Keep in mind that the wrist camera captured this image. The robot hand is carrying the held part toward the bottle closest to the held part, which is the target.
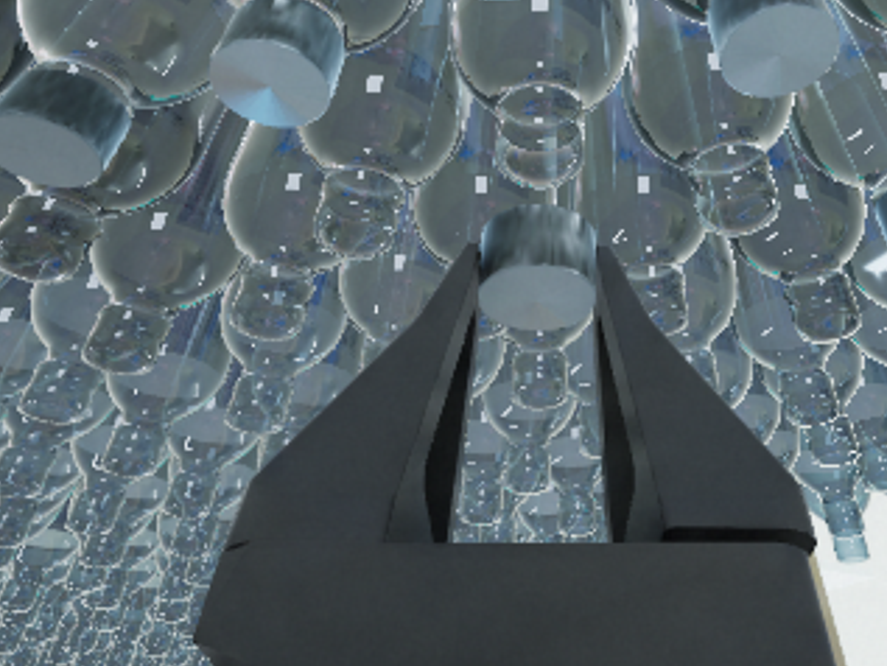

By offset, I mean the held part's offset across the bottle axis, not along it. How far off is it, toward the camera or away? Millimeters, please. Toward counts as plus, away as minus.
+1.9 mm
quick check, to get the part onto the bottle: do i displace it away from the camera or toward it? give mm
away from the camera, 1.9 mm
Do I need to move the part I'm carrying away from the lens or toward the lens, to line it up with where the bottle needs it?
I need to move it away from the lens.
